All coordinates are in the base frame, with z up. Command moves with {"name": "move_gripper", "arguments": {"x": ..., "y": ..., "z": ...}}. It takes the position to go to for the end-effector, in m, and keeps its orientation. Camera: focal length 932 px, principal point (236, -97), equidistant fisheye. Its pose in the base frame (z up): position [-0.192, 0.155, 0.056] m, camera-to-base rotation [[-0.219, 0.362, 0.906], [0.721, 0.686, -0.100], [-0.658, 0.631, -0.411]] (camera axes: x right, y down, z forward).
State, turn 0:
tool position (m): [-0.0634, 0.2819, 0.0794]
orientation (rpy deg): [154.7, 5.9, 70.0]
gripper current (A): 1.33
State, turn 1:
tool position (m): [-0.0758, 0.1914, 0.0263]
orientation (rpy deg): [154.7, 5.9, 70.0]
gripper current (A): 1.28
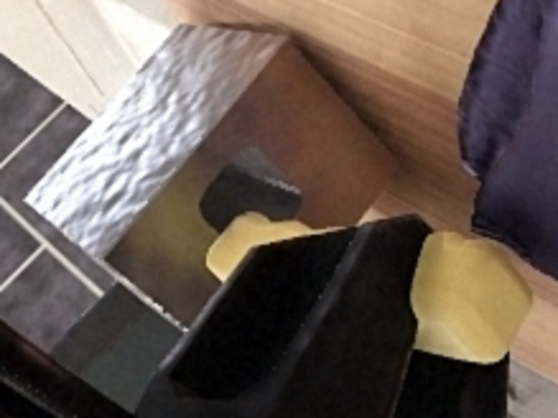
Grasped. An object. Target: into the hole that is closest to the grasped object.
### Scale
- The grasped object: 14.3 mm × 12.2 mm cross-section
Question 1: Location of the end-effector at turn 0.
[-0.0634, 0.2819, 0.0794]
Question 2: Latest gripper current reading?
1.28 A
